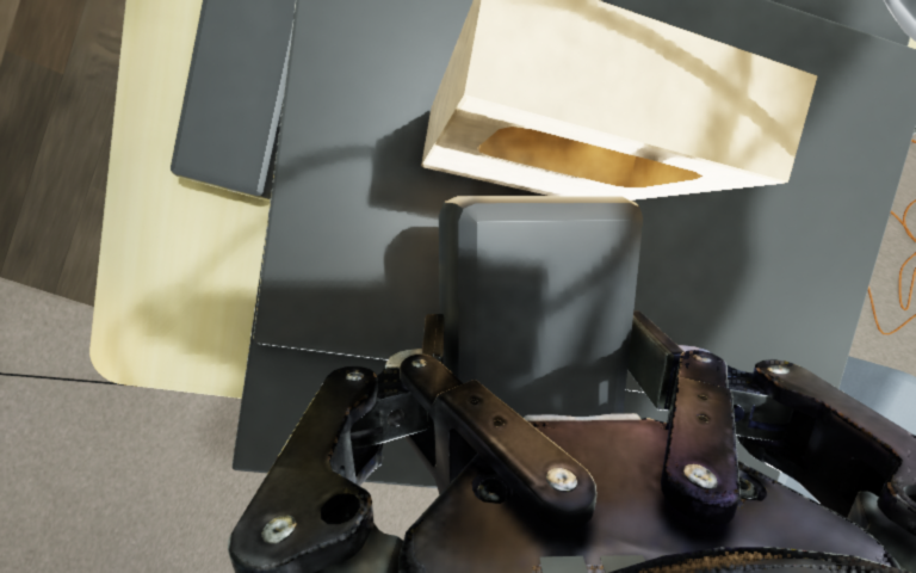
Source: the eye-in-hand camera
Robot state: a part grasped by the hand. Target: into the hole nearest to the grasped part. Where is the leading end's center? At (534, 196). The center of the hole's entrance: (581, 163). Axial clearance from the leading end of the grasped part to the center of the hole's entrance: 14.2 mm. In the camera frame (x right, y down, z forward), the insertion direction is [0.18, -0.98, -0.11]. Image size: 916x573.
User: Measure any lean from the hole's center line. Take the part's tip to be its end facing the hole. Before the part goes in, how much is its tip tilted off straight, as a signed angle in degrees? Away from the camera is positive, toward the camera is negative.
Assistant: -8.6°
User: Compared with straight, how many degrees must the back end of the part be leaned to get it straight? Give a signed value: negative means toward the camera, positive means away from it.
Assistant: -8.6°
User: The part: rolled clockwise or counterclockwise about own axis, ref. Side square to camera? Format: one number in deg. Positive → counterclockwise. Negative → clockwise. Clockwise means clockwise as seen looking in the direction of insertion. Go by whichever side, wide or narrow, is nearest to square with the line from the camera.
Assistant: -20.7
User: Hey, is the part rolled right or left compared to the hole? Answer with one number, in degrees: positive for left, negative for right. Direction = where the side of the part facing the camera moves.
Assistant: +0.2
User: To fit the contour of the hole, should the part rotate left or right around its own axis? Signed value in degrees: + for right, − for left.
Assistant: +0.2
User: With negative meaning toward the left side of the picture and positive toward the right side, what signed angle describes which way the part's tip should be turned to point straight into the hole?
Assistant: +9.1°
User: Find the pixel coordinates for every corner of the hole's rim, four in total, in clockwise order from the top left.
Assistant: (472, 151), (506, 122), (715, 176), (629, 189)
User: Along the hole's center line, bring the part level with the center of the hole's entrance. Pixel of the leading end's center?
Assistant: (542, 159)
